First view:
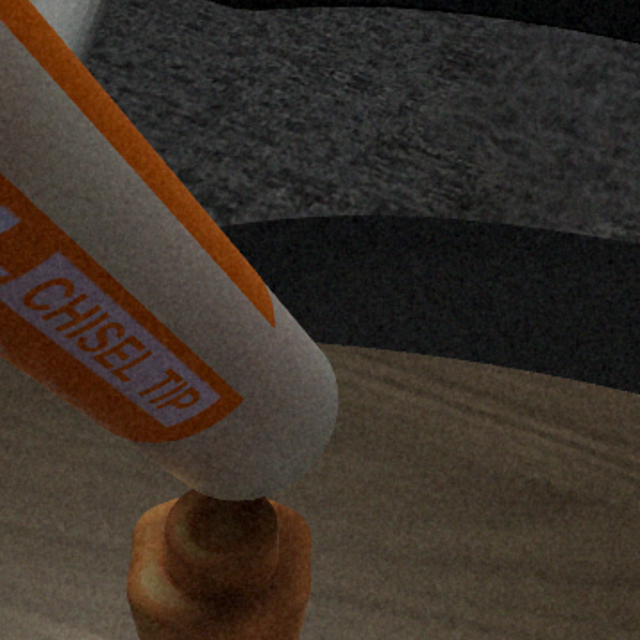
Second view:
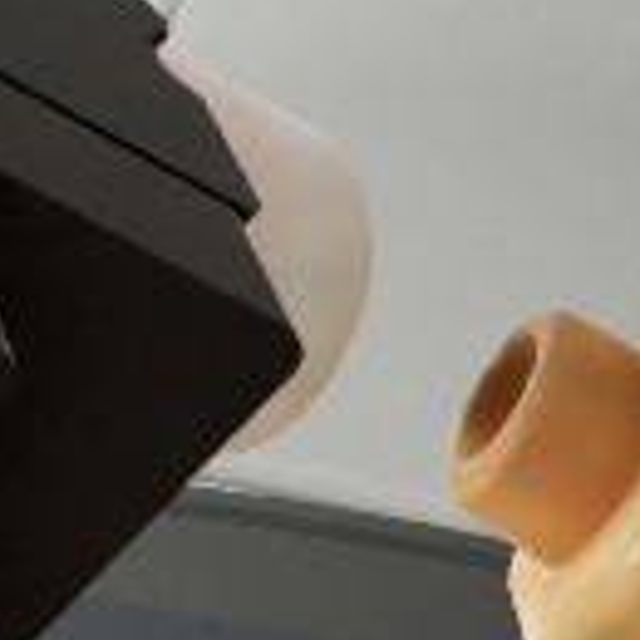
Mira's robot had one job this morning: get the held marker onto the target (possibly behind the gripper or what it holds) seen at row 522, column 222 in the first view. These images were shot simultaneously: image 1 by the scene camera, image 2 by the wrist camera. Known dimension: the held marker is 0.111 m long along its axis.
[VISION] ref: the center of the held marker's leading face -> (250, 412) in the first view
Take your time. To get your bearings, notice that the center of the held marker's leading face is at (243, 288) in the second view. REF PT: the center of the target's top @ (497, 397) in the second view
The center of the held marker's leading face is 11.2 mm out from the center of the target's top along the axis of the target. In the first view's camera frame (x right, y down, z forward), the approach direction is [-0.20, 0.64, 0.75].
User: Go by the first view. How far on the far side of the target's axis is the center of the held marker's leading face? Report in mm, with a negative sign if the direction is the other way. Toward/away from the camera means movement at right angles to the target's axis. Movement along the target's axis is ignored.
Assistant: 4.9
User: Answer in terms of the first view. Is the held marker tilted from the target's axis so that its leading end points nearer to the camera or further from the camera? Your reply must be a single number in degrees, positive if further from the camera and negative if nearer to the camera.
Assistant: 17
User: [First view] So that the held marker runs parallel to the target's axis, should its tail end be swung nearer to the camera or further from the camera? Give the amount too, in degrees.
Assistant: further, 17°
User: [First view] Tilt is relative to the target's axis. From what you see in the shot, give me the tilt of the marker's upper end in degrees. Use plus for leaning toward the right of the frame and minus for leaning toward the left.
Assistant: -24°
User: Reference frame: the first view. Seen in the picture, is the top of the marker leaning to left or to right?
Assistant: left
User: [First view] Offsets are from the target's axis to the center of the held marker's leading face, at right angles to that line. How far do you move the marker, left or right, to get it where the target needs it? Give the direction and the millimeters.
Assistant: 2.3 mm left
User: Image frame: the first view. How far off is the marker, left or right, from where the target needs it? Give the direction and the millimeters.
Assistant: 2.3 mm right
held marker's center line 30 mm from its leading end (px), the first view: (85, 262)
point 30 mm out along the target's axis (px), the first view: (225, 309)
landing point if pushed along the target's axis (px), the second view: (452, 420)
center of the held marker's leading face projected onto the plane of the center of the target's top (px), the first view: (247, 482)
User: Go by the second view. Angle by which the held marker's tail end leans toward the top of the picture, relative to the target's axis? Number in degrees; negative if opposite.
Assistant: -4
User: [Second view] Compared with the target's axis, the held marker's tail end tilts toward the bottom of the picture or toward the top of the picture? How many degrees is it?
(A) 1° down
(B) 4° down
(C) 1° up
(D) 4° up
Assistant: B
